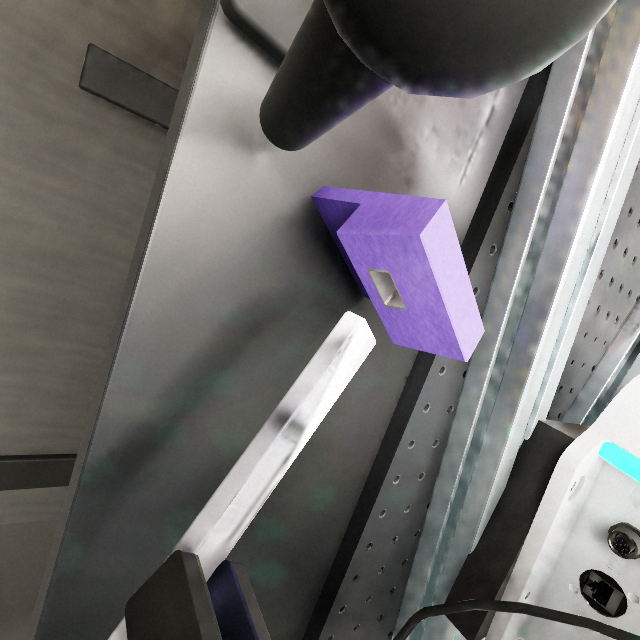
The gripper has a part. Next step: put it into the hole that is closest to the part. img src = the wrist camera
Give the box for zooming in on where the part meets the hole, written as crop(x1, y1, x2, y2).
crop(220, 240, 470, 490)
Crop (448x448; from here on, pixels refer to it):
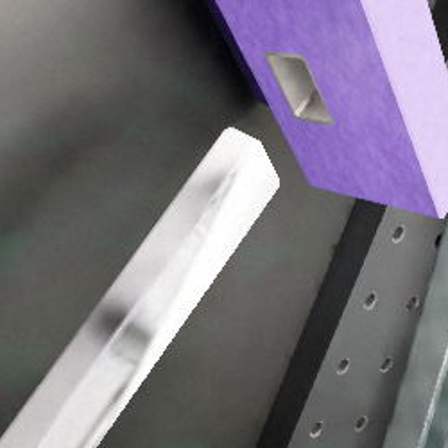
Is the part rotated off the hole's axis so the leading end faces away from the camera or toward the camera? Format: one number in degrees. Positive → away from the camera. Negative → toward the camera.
-12
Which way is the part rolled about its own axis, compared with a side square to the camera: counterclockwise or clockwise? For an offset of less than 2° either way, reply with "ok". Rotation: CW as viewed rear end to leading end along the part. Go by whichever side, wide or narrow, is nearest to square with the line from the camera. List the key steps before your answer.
Across its leading end, its midline runs from (241, 143) to (273, 159)
Square to the camera, that would run from (240, 138) to (274, 162)
So it's rolled about 32° counterclockwise
So: Counterclockwise
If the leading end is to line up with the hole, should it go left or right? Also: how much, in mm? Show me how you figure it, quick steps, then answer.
Leading end at (257, 150), hole at (299, 89)
Gap along the axis ≈ 16.4 mm
Pushed straight in, it lands at (301, 90)
Its miss has a component of 2.3 px right
Scale that way ≈ 5.07 px/mm
Offset = 2.3 / 5.07 = 0.5 mm
So: Left, 0.5 mm
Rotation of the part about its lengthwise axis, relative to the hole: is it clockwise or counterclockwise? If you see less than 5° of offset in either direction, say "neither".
Clockwise
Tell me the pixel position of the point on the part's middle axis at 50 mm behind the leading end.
(96, 375)
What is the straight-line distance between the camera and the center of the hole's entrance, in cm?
14.3 cm
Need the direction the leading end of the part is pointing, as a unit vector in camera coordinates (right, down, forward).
[0.59, -0.79, 0.19]
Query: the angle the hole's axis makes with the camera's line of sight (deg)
58°
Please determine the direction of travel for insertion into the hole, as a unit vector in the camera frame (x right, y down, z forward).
[0.57, -0.72, 0.39]
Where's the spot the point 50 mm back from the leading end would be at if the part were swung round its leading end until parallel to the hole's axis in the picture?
(93, 375)
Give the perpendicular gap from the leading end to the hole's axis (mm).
0.5 mm
